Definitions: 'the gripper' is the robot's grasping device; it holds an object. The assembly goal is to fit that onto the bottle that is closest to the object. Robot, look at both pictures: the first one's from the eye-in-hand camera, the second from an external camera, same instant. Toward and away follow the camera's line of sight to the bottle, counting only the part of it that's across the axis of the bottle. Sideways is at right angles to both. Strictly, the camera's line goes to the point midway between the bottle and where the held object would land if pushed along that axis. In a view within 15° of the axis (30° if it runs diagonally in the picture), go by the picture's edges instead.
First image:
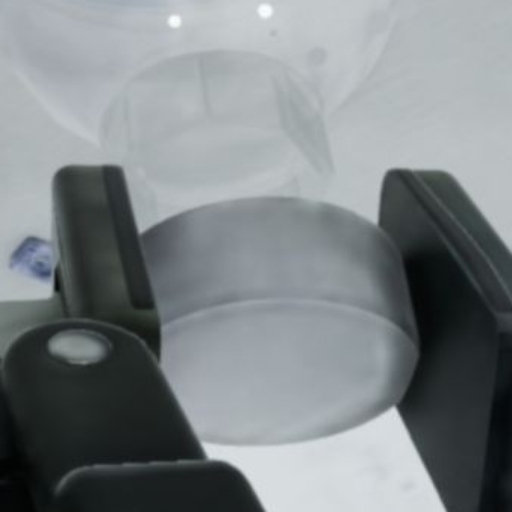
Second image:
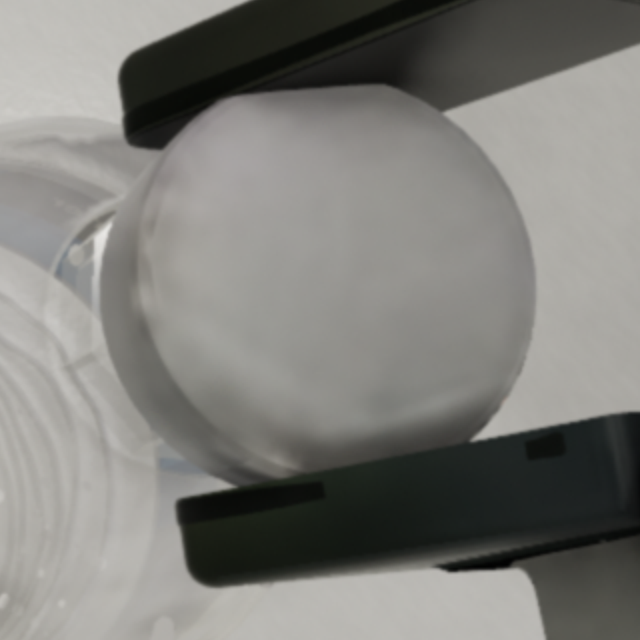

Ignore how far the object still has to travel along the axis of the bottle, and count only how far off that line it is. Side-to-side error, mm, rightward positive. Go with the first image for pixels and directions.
2 mm
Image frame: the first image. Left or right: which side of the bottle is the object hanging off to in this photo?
right
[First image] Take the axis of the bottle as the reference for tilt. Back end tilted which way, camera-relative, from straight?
Away from the camera.
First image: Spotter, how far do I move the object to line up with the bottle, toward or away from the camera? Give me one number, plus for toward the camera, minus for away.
+1 mm
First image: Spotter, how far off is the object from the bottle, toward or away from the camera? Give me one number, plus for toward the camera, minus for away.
-1 mm
